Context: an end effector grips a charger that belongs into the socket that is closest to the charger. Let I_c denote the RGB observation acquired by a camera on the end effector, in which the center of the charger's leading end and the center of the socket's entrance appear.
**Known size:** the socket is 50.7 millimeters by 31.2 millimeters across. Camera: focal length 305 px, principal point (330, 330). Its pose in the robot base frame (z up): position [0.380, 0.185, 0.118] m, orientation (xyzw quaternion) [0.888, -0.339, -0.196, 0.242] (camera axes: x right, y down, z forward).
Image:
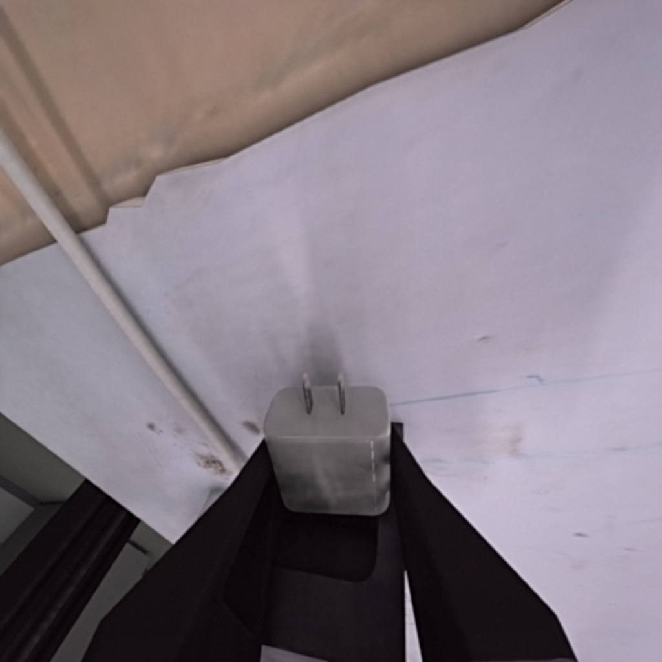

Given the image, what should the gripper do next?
Tilt the charger's back end 4.1° towards the camera, pivoting on its leading end. Roll it 5.5° clockwise, as seen from its back end. Move the charger 11.6 mm left and 15.0 mm towards the camera. Then guide it straight in.
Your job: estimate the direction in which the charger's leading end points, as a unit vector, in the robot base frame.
[-0.63, -0.78, 0.07]
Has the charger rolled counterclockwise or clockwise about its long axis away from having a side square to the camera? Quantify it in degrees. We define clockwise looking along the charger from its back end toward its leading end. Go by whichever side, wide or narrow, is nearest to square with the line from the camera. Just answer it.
clockwise, 11.7°
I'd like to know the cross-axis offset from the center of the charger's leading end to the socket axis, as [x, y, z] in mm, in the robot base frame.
[-4.2, 3.6, 18.1]
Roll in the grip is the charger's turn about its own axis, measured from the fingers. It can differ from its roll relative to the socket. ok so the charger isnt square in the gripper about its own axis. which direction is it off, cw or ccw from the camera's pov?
cw
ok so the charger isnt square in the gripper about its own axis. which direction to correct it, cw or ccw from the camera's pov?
ccw
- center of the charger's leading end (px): (336, 485)
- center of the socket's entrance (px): (317, 528)
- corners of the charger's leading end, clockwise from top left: (293, 459), (386, 461), (390, 518), (281, 513)
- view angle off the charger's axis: 33.3°
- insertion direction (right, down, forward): [0.08, 0.83, 0.56]
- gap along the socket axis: 2.9 mm
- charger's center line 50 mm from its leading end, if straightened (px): (328, 412)
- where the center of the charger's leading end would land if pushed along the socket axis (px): (337, 489)
